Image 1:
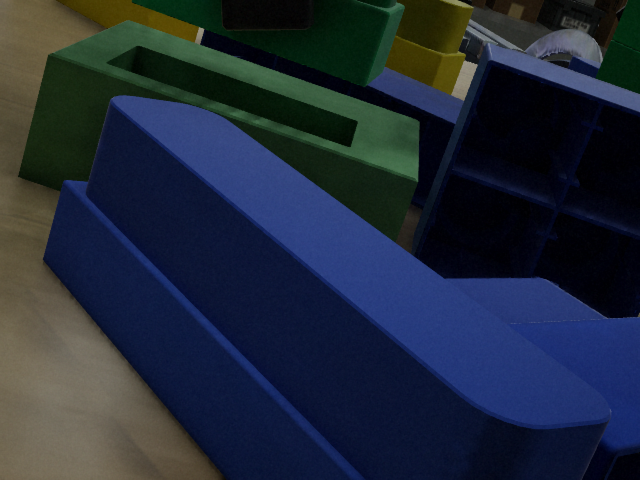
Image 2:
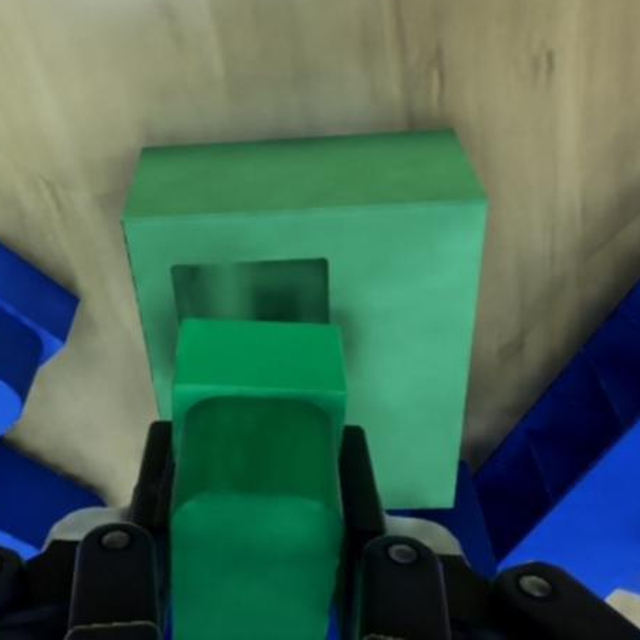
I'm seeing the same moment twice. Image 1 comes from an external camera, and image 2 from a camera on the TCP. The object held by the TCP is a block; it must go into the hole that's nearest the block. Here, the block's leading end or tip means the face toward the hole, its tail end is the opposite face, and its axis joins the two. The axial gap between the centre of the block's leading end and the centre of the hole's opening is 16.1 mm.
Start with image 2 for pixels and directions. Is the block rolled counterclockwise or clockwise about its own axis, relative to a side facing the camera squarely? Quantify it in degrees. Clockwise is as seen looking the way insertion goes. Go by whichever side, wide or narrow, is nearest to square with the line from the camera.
1.9° clockwise
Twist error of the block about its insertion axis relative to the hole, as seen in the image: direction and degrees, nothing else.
clockwise 6.5°
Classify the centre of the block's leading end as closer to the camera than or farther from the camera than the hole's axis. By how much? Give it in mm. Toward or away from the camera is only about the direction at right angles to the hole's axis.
1.7 mm farther
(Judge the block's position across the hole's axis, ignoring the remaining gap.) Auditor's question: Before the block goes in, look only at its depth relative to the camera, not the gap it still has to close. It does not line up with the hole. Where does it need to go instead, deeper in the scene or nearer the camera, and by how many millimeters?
Nearer the camera, 1.7 mm
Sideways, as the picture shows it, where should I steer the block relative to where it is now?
Further right
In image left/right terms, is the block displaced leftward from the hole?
Yes
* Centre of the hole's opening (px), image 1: [238, 93]
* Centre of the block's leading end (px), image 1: [261, 38]
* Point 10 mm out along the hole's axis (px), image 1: [249, 58]
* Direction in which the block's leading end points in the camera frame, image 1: [-0.31, 0.90, 0.31]
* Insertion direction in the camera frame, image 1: [-0.31, 0.90, 0.32]
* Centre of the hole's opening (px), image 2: [258, 375]
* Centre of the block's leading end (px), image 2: [253, 432]
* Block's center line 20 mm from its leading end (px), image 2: [252, 511]
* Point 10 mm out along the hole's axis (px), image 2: [258, 406]
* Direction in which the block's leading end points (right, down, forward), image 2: [0.03, -0.54, 0.84]
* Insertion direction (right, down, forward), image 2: [0.04, -0.54, 0.84]
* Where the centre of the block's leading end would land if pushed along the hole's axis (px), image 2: [254, 380]
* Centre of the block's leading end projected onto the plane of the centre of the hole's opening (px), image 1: [243, 96]
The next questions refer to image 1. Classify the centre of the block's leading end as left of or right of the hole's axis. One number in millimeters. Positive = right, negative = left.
1.5
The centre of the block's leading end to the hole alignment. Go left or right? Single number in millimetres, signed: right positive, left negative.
-1.5
